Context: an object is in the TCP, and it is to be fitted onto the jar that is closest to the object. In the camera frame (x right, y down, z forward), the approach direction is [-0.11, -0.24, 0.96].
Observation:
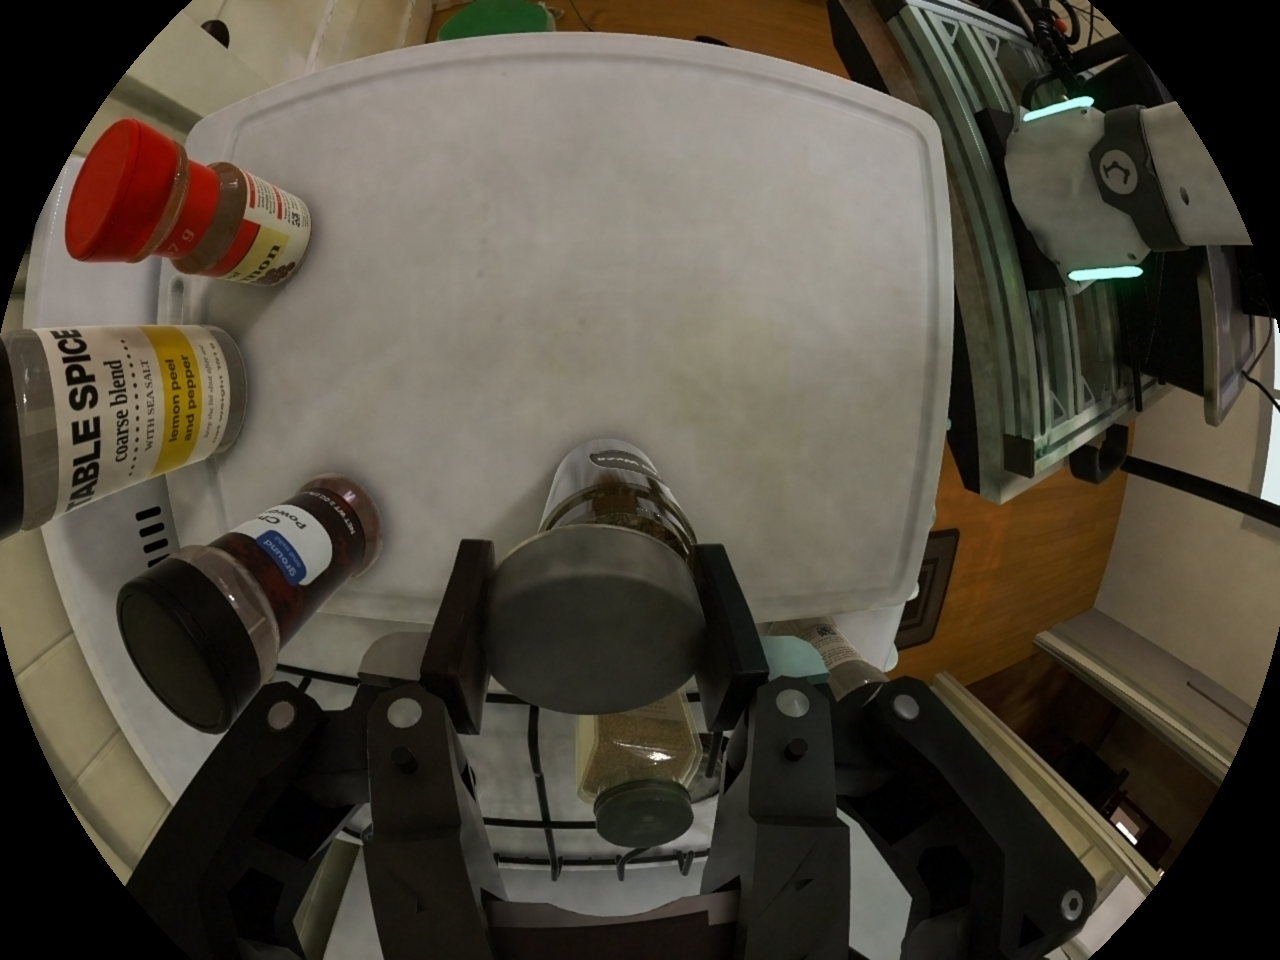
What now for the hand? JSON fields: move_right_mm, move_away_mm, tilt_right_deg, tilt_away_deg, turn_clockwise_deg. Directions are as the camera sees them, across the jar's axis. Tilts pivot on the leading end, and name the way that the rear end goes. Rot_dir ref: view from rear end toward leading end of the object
{"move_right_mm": 6.6, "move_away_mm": 0.3, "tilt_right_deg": 1, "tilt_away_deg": -16, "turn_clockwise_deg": 0}
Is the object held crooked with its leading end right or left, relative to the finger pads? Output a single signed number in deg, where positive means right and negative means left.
-0.1
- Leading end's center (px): [592, 609]
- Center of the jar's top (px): [619, 586]
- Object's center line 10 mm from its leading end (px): [593, 644]
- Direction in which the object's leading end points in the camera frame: [-0.10, -0.49, 0.86]
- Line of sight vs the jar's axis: 27.6°
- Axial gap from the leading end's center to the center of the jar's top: 10.1 mm
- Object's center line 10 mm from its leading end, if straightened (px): [592, 634]
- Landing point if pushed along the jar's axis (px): [591, 587]
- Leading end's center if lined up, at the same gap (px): [623, 607]
